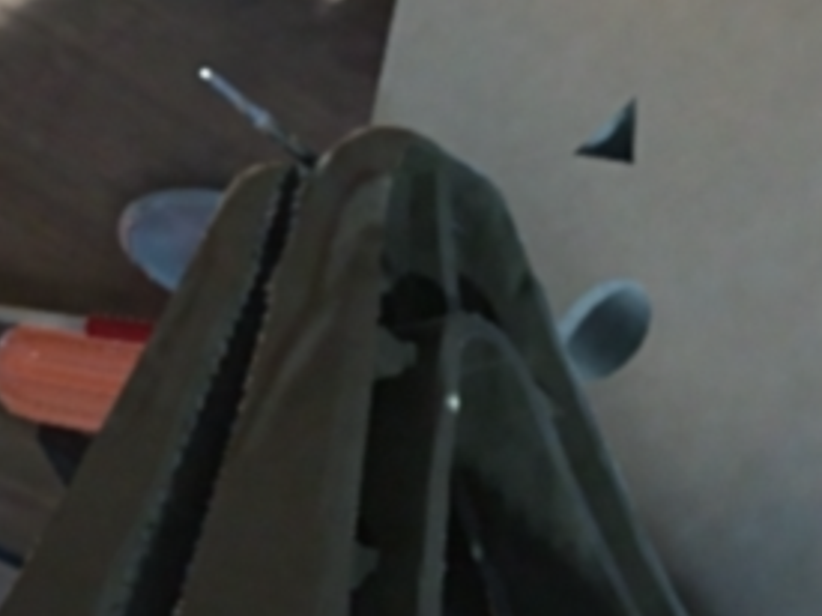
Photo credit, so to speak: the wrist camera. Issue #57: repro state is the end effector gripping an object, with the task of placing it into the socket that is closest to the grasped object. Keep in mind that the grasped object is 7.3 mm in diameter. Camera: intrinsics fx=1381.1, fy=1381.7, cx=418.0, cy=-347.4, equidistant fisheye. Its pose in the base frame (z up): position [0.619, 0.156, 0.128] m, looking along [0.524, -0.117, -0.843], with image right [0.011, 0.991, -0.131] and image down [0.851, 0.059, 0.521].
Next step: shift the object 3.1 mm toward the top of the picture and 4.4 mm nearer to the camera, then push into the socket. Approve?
No. That move goes the wrong way. Swing the object's back end 6° further from the camera, pivoting on its leading end. Shift the object 3.1 mm toward the top of the picture and 4.4 mm further from the camera. Then slide it straight in.

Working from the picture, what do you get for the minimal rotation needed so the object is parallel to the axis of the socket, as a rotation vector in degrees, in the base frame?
[2, -3, 5]

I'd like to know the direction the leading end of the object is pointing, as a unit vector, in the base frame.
[0.82, 0.57, -0.06]

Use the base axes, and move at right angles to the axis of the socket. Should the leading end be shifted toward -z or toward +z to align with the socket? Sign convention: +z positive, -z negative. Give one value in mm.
-5.3

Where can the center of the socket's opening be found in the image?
(602, 330)

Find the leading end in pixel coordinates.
(431, 254)

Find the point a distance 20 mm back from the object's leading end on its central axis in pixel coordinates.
(240, 102)

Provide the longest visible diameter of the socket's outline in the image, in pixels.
114 px

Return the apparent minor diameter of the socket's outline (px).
79 px

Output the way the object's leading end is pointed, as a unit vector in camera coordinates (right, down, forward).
[0.58, 0.70, 0.41]

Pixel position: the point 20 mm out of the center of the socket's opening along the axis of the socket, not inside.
(445, 210)

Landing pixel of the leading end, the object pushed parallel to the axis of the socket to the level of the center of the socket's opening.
(609, 383)

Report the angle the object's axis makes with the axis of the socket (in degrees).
6°
